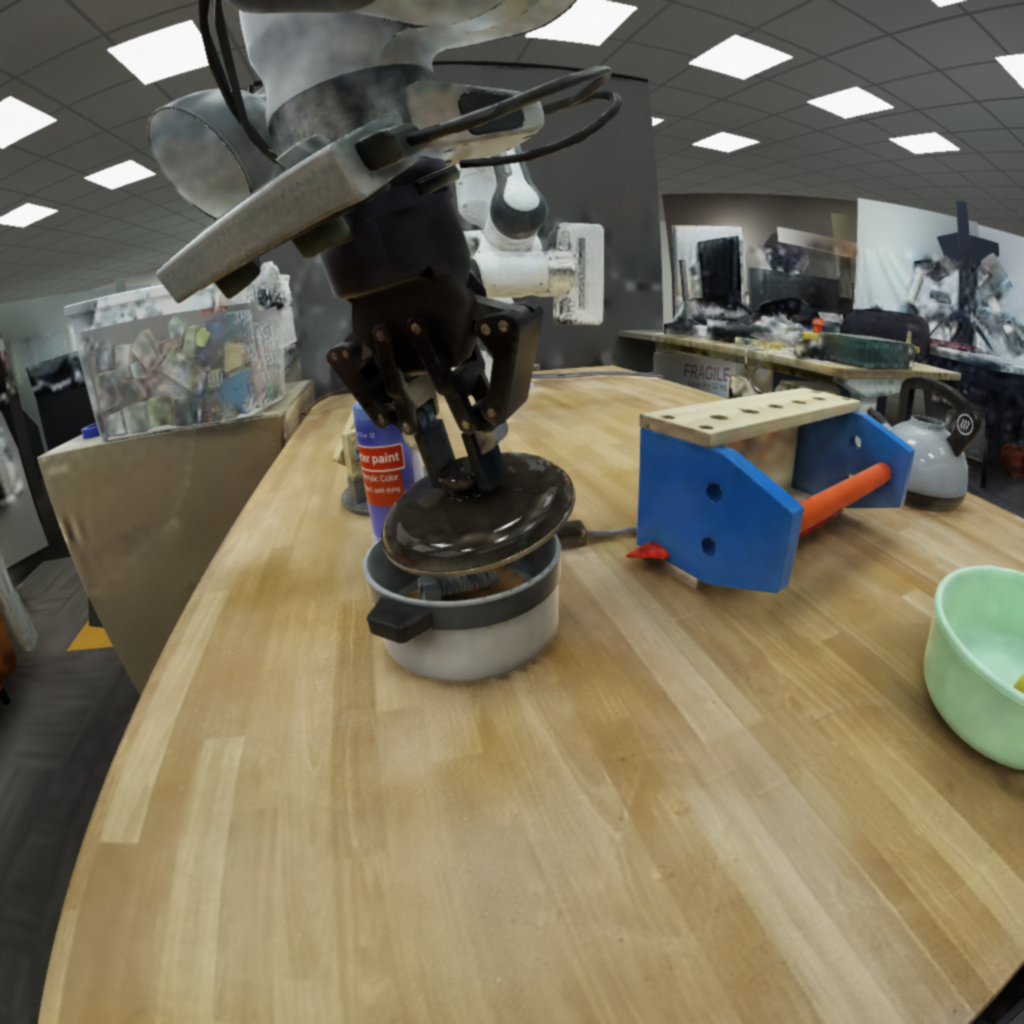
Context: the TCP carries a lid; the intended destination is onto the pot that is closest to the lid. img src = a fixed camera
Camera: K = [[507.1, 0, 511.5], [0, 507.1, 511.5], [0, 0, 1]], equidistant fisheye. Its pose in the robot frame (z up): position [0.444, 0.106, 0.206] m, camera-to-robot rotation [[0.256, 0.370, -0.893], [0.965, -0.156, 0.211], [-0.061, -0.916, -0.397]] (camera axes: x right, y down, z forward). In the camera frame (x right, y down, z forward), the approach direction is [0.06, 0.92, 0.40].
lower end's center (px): (476, 512)
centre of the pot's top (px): (460, 548)
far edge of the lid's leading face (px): (469, 469)
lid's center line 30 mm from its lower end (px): (463, 470)
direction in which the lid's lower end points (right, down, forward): [0.24, 0.82, 0.52]
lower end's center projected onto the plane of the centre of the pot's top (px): (479, 541)
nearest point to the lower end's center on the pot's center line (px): (457, 518)
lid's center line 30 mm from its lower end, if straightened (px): (472, 466)

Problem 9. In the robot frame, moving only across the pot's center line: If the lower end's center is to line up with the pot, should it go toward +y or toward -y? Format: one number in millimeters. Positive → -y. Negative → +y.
13

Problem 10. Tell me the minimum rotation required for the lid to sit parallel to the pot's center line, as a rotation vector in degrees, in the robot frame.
[-12, -6, 0]

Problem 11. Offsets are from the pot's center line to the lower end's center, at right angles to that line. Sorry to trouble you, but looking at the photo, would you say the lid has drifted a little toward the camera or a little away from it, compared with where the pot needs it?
away

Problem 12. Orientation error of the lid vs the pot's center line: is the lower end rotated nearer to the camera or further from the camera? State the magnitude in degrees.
further, 7 deg

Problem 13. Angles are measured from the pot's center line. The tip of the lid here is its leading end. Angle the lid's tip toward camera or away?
toward

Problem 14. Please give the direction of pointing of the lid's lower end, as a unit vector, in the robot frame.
[-0.10, 0.21, -0.97]

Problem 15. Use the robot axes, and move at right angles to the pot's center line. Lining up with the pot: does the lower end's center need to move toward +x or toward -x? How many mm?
+x, 5 mm

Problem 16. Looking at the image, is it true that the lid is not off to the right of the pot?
No

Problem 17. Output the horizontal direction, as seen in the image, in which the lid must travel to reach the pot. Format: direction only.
left

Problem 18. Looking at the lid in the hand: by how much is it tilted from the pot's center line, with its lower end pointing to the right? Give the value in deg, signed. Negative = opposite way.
11
